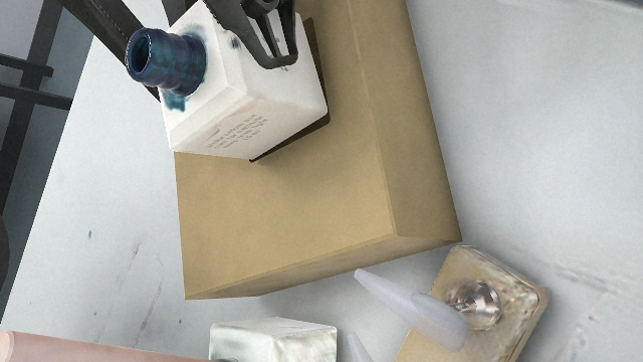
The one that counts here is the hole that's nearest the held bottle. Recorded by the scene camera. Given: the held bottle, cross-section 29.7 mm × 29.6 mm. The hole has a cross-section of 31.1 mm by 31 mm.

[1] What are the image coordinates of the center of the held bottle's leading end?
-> (276, 89)

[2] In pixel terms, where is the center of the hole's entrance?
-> (279, 92)

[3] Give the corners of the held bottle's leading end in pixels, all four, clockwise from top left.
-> (230, 69), (301, 12), (331, 113), (253, 161)

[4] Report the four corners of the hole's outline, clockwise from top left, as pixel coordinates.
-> (237, 67), (312, 15), (331, 122), (249, 164)

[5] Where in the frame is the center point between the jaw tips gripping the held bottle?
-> (235, 92)

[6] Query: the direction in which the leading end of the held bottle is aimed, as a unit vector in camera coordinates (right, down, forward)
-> [0.64, 0.05, 0.77]

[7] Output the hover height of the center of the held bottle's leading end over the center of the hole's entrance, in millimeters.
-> 2

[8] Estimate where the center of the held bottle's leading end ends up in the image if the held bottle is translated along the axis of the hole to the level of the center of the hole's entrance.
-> (280, 90)

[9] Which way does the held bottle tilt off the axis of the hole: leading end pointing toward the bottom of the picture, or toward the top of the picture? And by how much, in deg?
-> 3 deg up

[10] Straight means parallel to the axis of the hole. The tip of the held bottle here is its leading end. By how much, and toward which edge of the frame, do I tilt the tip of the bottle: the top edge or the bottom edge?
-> 3° toward the bottom edge

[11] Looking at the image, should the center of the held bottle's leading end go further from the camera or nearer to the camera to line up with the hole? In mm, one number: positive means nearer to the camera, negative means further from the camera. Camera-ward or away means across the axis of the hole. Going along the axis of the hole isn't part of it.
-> 0

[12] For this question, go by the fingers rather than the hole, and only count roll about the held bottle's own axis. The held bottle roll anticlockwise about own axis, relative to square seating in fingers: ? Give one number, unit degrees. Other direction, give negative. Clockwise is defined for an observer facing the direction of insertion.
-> 6

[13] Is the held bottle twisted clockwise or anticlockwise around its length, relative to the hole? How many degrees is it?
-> 4 deg anticlockwise
